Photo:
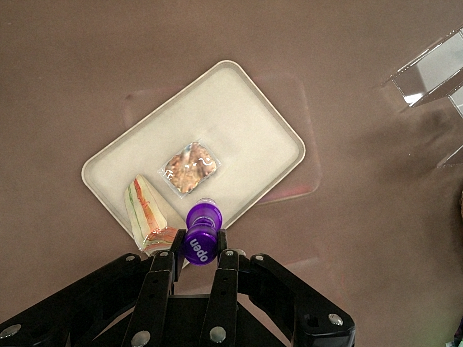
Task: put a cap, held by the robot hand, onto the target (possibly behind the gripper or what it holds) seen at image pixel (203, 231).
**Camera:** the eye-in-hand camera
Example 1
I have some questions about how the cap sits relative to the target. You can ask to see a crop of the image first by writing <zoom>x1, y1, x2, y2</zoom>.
<zoom>150, 190, 250, 290</zoom>
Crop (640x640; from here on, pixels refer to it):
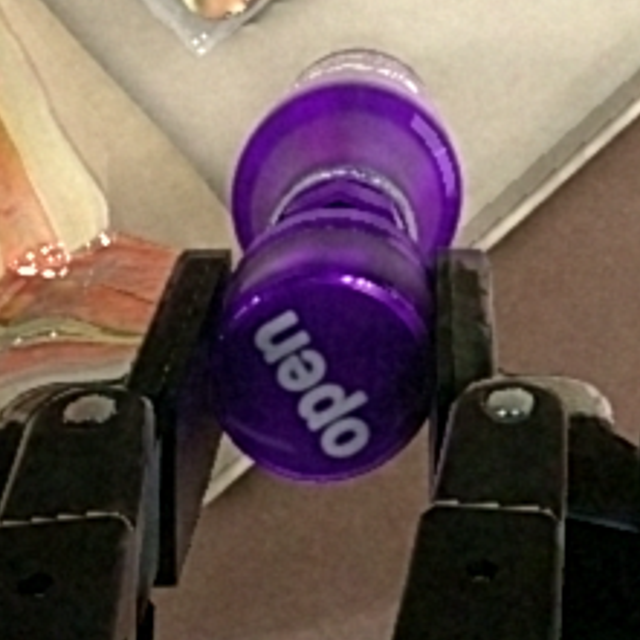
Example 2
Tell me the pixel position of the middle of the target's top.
[338, 267]
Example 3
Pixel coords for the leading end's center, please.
[334, 311]
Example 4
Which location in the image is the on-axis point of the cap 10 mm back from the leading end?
[327, 349]
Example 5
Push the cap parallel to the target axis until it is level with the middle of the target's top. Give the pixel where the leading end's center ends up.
[342, 256]
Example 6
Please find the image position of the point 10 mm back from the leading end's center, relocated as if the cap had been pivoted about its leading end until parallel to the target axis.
[331, 334]
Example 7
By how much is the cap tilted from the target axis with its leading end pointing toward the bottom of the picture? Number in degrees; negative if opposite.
-11.4
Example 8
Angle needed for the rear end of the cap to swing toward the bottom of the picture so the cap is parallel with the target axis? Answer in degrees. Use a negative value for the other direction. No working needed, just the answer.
-11.4
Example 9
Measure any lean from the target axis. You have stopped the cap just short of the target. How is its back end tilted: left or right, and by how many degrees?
Left, 2.7°
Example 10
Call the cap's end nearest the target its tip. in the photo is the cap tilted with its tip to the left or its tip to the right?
right
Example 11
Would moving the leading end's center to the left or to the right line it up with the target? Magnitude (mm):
0 mm
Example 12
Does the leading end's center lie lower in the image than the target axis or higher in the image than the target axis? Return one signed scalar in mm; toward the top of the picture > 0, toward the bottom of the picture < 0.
2
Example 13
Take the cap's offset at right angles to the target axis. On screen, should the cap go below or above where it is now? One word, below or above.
below
